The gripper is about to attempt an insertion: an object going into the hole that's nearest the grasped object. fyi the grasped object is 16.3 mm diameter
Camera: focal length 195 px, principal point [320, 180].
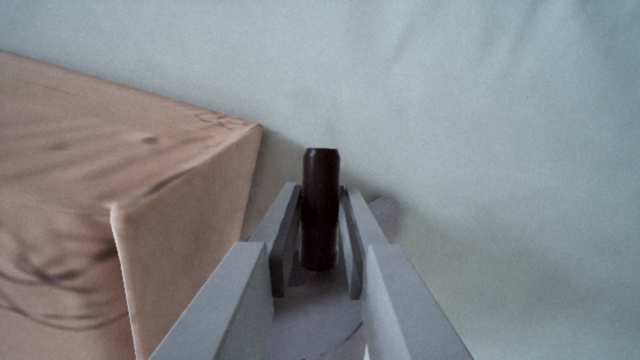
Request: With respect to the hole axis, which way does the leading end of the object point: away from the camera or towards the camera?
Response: Towards
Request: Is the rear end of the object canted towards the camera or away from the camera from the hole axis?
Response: Away
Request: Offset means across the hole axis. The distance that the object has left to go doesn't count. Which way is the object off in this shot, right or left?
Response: It's off to the right.
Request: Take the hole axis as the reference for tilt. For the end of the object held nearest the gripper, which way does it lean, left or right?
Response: right
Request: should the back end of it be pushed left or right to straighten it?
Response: left
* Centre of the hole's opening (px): [295, 266]
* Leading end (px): [318, 259]
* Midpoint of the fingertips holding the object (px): [320, 197]
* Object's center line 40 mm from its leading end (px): [321, 166]
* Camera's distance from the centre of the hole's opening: 9.3 cm
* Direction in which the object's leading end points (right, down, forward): [-0.03, 0.98, 0.18]
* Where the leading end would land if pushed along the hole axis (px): [318, 266]
